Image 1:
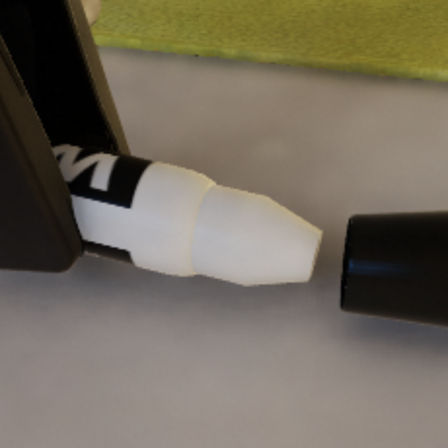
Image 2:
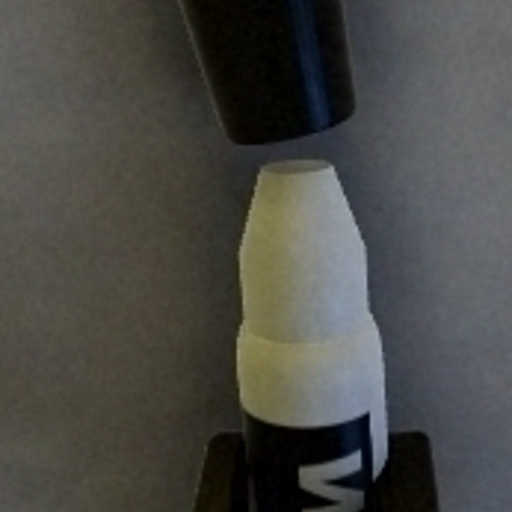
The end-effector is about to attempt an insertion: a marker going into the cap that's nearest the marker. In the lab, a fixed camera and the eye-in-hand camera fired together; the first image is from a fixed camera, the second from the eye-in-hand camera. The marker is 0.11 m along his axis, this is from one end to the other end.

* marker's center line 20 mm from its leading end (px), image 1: (198, 227)
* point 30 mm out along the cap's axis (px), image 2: (348, 349)

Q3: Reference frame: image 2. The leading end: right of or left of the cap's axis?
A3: left

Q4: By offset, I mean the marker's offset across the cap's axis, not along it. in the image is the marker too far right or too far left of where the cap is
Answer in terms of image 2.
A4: too far left
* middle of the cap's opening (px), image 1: (347, 264)
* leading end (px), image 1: (315, 256)
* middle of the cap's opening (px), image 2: (291, 120)
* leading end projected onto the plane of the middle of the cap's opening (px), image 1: (347, 258)
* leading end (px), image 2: (296, 166)
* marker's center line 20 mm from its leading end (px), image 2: (307, 329)

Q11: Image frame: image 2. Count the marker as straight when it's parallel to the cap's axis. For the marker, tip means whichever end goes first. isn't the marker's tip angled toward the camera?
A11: no

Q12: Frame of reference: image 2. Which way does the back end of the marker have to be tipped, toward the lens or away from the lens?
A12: Away from the lens

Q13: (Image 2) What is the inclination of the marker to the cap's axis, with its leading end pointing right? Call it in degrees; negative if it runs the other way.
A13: 9.9

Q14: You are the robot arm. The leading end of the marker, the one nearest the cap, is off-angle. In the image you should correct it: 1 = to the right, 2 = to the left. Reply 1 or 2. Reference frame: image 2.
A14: 2
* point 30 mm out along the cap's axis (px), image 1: (164, 253)
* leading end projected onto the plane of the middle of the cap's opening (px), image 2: (285, 123)
